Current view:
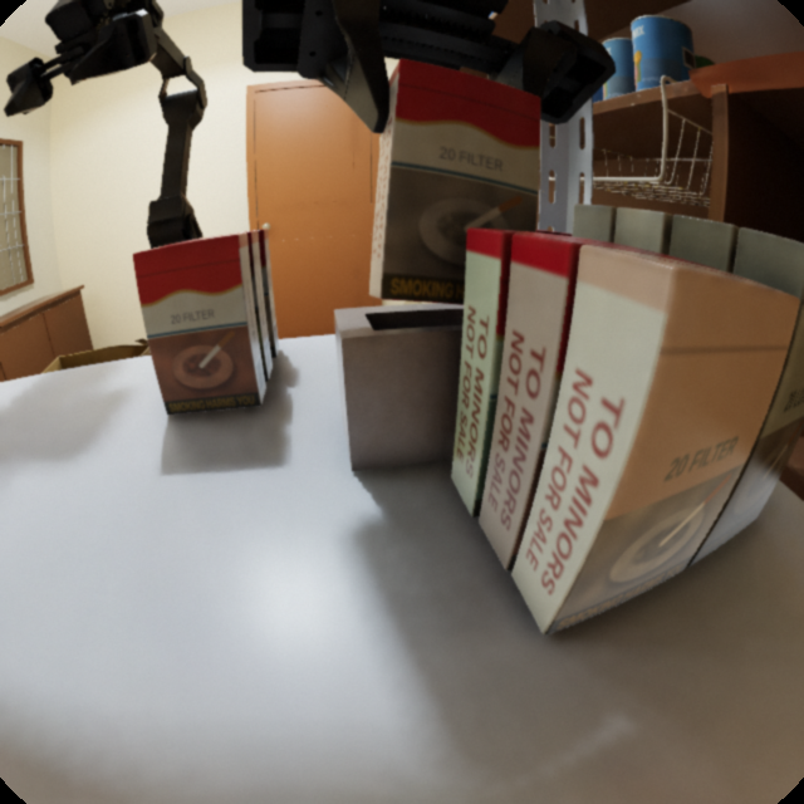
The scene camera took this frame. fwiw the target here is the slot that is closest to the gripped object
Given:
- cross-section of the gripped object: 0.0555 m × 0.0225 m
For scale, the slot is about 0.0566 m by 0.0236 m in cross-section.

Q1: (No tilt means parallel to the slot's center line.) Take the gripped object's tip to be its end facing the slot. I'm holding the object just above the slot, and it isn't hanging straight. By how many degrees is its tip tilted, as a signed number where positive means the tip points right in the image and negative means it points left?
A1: -3°
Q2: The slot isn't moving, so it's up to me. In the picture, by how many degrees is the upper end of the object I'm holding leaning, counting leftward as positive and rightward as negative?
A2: -3°
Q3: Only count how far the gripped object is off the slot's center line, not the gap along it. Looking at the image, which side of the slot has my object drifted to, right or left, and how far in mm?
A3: Right, 2.0 mm
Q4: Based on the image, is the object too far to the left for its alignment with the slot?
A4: No
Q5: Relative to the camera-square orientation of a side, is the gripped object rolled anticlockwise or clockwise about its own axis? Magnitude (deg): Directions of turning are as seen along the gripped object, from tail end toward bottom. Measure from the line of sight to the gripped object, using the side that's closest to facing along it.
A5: anticlockwise, 22°
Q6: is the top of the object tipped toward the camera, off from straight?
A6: no
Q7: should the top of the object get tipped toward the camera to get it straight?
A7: yes
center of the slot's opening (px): [442, 317]
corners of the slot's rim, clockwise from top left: [364, 313], [495, 307], [523, 322], [373, 330]
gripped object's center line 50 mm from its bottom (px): [459, 171]
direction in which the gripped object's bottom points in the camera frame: [-0.07, 0.95, 0.31]
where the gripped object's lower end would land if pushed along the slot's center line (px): [448, 319]
